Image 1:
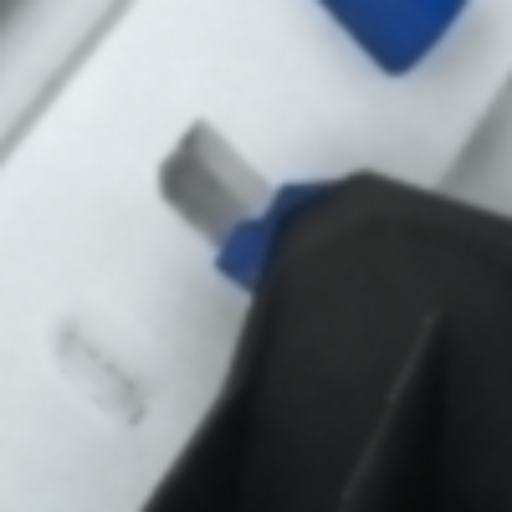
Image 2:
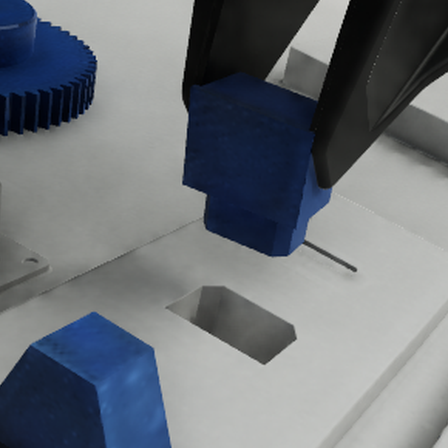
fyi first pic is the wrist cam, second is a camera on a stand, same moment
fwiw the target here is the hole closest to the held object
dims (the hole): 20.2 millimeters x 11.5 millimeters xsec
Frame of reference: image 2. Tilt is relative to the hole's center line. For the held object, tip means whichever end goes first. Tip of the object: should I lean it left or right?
Left.

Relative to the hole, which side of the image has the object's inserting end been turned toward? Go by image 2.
Right

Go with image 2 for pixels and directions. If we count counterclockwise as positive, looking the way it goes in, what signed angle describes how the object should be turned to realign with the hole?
-5°

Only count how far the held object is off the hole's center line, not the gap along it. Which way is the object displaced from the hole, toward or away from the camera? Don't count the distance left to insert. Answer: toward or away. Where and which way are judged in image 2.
away

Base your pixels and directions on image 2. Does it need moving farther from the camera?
No.
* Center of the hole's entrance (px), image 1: (229, 200)
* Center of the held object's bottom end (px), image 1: (275, 276)
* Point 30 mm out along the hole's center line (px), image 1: (372, 193)
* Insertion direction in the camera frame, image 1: [-0.58, -0.03, 0.82]
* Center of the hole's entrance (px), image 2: (236, 319)
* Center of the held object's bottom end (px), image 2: (251, 234)
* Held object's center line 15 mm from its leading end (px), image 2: (262, 159)
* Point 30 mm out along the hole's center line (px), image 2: (273, 169)
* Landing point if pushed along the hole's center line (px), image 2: (238, 286)
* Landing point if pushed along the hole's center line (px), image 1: (225, 274)
